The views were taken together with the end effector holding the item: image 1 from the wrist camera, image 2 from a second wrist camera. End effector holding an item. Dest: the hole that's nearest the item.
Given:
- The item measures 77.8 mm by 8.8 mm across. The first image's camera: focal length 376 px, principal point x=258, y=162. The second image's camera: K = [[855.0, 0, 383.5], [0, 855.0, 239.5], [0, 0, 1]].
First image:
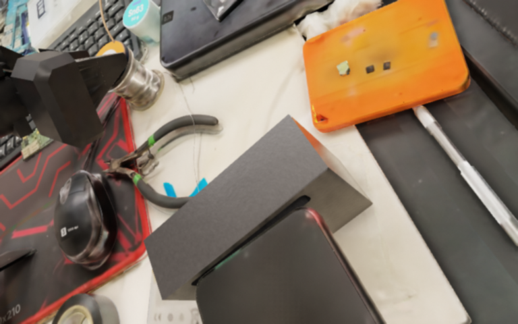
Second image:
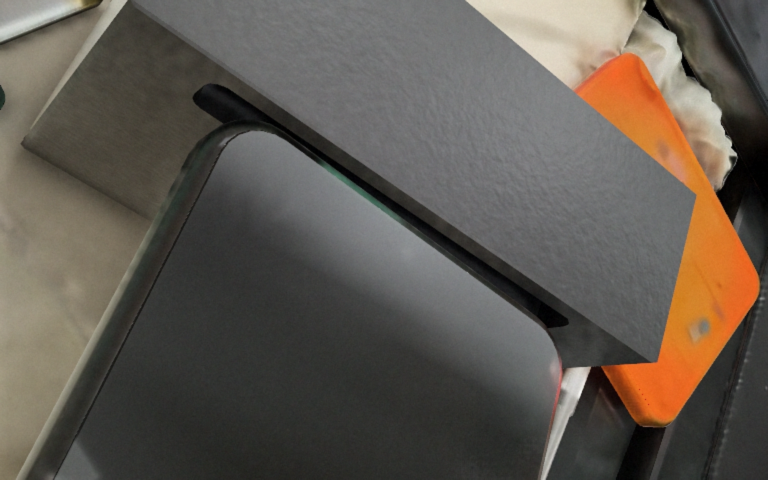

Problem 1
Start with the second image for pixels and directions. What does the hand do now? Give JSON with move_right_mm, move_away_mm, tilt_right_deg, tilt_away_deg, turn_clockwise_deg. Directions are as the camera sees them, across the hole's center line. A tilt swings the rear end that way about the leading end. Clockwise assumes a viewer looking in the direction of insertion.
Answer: {"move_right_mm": -2.9, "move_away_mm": 1.8, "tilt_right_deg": -2, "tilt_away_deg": 5, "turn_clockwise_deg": -2}
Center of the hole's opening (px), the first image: x=248, y=243
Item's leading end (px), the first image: x=250, y=244
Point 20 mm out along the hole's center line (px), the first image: x=266, y=277
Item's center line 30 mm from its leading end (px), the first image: x=273, y=298
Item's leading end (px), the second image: x=410, y=234
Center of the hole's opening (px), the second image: x=397, y=221
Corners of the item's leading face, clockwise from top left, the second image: x=235, y=125, x=260, y=107, x=559, y=327, x=527, y=334
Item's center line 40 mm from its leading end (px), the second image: x=332, y=458
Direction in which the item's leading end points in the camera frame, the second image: [0.30, -0.82, 0.49]
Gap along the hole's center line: 2.3 mm
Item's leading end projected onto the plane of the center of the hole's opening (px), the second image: x=414, y=223
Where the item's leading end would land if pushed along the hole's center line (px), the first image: x=248, y=240
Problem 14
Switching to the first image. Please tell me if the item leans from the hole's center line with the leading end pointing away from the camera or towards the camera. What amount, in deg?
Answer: Away, 5°
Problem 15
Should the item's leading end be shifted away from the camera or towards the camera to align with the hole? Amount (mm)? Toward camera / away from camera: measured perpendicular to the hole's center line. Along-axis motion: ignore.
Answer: Away, 3.4 mm
